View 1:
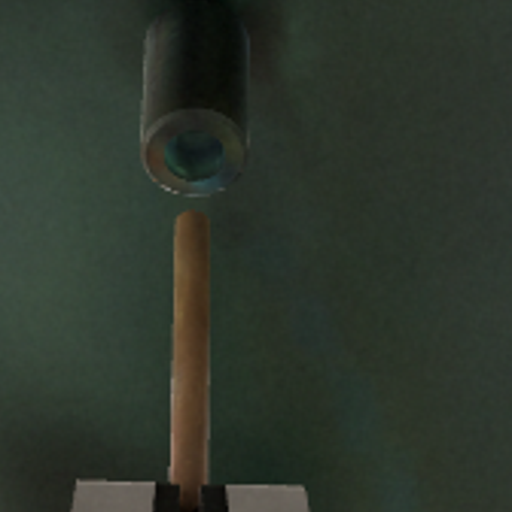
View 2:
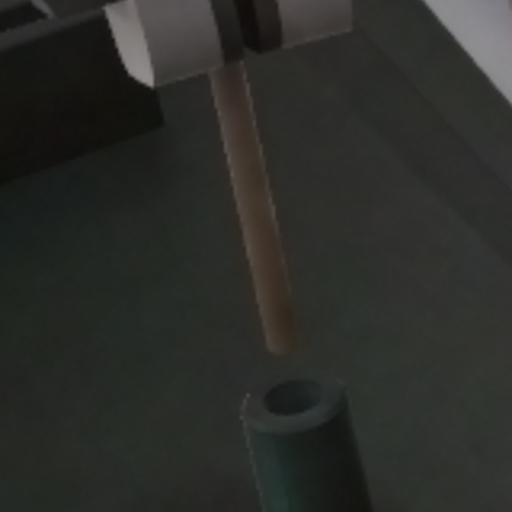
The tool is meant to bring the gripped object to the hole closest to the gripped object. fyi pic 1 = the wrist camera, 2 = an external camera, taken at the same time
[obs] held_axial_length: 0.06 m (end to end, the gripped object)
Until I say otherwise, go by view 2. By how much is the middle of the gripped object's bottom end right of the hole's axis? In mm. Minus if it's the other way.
+0.2
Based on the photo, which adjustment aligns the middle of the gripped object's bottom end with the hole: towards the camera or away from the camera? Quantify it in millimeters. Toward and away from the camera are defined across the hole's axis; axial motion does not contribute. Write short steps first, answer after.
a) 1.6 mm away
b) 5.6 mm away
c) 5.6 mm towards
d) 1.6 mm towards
View 2: leading end at [284, 346], hole at [293, 397]
View 1: leading end at [192, 221], hole at [194, 156]
Let g be the gap along the axis, d the offset away from view 2's camera, and s the offset to the right in view 2
s ≈ 0.2 mm
In view 2 it looks 3.8 mm out along the axis: 0.84 g + 0.54 d = 3.8
In view 1 it looks 4.7 mm out along the axis: 0.61 g - 0.79 d + 0.1 s = 4.7
Solving: g = 5.6 mm, d = -1.6 mm
Answer: a
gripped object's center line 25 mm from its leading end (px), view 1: [189, 466]
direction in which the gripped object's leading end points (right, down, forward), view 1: [0.04, -0.77, 0.64]
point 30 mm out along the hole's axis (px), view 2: [217, 53]
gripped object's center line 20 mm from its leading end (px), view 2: [236, 118]
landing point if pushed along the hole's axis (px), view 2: [298, 408]
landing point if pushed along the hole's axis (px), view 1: [193, 174]
